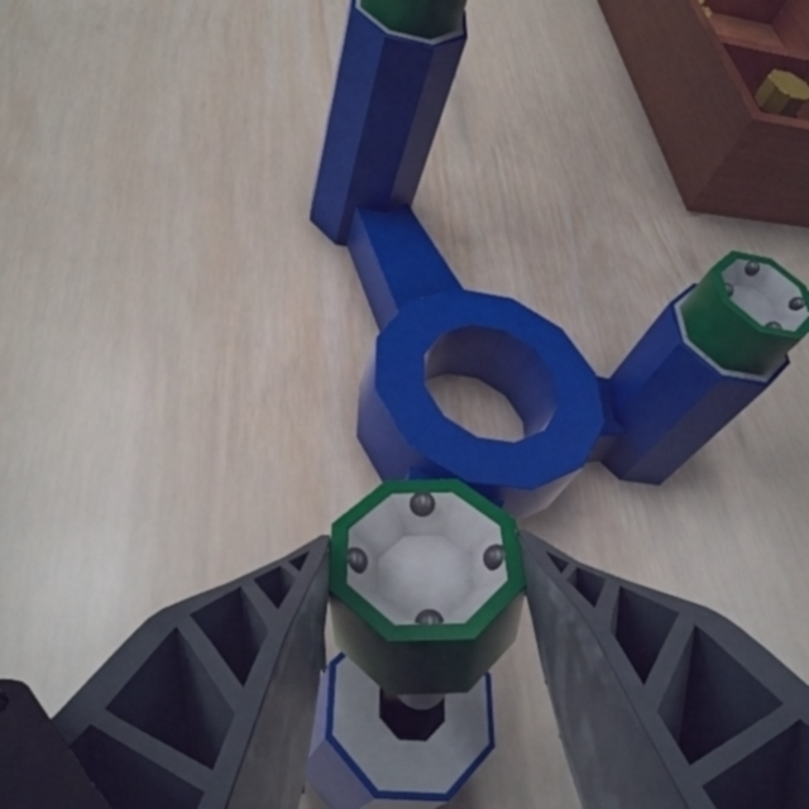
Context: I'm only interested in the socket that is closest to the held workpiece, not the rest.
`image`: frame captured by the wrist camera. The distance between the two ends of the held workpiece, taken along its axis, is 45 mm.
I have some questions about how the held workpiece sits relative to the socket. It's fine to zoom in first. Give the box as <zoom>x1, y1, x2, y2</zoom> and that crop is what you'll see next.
<zoom>270, 549, 530, 809</zoom>
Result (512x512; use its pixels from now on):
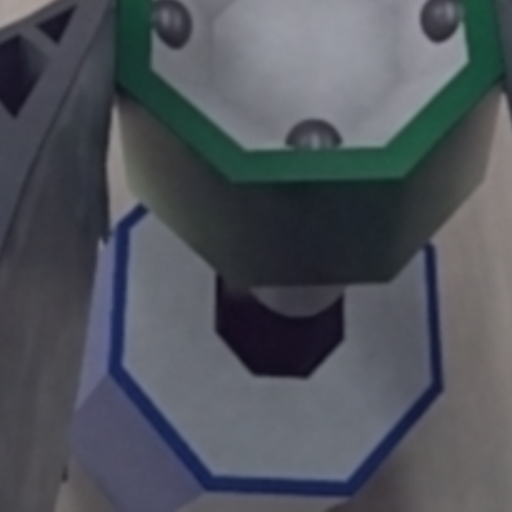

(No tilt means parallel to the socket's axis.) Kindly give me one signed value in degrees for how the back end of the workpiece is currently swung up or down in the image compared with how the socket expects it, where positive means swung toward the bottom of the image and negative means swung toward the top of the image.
-11.7°

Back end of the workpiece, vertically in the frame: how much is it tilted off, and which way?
11.7°, up

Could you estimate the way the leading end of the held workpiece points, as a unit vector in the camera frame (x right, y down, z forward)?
[0.00, 0.72, 0.69]

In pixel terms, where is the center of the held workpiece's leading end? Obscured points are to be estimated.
(296, 270)

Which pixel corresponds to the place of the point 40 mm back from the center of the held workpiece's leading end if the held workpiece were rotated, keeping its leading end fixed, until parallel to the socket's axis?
(430, 142)

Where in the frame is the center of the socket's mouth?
(279, 306)

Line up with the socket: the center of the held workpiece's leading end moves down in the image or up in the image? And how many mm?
down, 1 mm

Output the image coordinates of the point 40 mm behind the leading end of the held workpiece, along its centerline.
(305, 43)

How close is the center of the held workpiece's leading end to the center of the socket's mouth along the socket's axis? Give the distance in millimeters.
12 mm

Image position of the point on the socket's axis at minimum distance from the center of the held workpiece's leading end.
(311, 277)

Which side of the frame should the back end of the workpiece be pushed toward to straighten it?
Right

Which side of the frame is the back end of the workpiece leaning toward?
Left
